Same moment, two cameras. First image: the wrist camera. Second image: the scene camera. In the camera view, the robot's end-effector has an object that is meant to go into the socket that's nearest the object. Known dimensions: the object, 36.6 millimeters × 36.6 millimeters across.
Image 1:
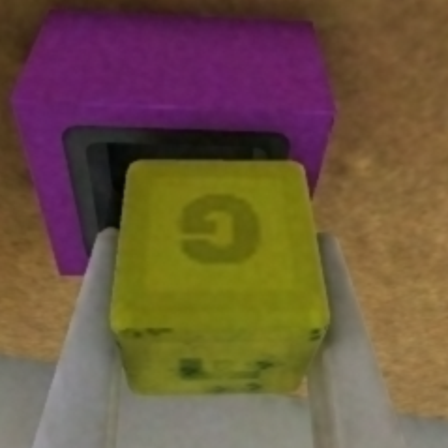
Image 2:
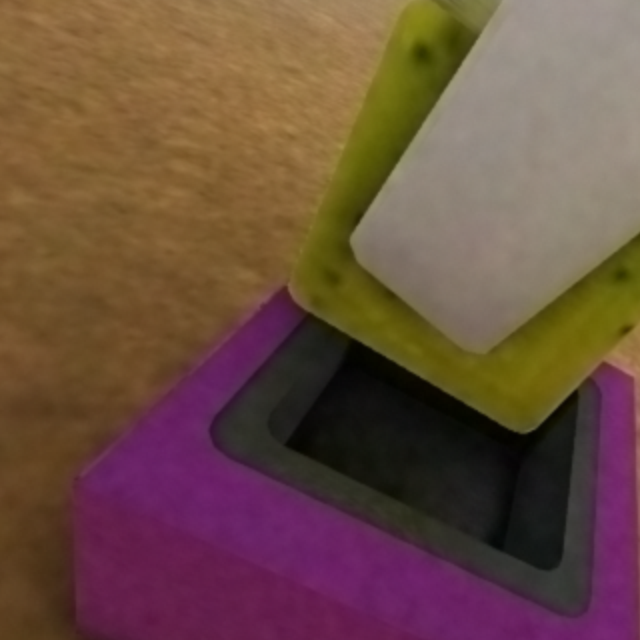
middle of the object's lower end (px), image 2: (440, 309)
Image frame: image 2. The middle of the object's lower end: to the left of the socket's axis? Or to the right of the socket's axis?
left
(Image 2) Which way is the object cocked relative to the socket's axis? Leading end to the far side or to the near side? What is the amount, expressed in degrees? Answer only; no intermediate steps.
near side, 1°
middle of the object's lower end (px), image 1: (214, 207)
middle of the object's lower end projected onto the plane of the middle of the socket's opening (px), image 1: (214, 183)
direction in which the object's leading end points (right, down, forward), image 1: [-0.02, -0.76, 0.65]
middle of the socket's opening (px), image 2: (455, 403)
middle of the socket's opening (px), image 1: (177, 205)
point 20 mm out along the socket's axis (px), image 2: (519, 304)
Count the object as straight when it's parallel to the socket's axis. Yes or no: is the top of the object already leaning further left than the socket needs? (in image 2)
no
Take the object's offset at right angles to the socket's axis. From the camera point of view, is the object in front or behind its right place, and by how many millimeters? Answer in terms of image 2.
Behind, 8.3 mm
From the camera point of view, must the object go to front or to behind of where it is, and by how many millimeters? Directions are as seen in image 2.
To front, 8.3 mm
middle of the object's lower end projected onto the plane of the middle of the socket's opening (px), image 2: (421, 345)
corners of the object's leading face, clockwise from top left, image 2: (374, 203), (545, 314), (523, 446), (277, 302)
